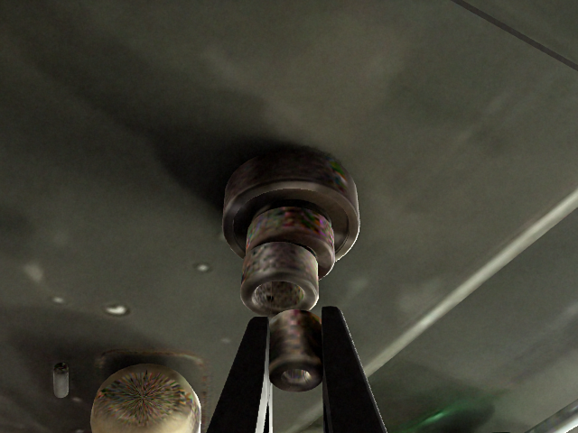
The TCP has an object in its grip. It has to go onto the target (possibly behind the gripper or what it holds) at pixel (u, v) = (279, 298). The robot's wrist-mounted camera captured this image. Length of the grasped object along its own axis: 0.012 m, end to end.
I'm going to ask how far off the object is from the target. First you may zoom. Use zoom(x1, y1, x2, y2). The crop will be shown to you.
zoom(190, 240, 380, 430)
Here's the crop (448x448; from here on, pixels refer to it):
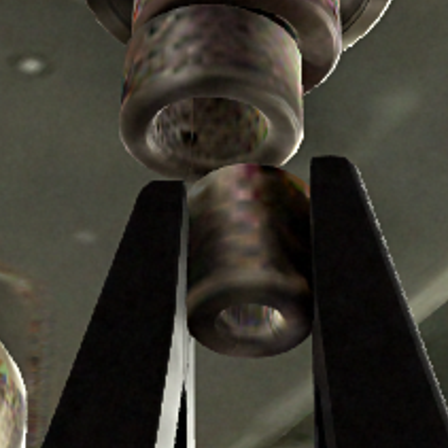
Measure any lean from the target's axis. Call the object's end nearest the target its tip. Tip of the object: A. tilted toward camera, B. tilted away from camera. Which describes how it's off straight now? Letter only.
B
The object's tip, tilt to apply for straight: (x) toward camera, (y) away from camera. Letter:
x
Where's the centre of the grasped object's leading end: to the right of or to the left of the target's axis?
Right
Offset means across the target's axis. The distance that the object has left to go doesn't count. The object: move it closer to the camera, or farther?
Closer
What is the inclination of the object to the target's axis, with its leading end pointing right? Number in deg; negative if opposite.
0
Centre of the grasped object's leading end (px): (250, 199)
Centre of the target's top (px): (211, 137)
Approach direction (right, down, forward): [0.00, -0.73, 0.69]
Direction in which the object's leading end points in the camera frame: [0.00, -0.69, 0.72]
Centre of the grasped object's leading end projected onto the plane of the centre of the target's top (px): (250, 153)
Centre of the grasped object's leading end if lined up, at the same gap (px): (210, 183)
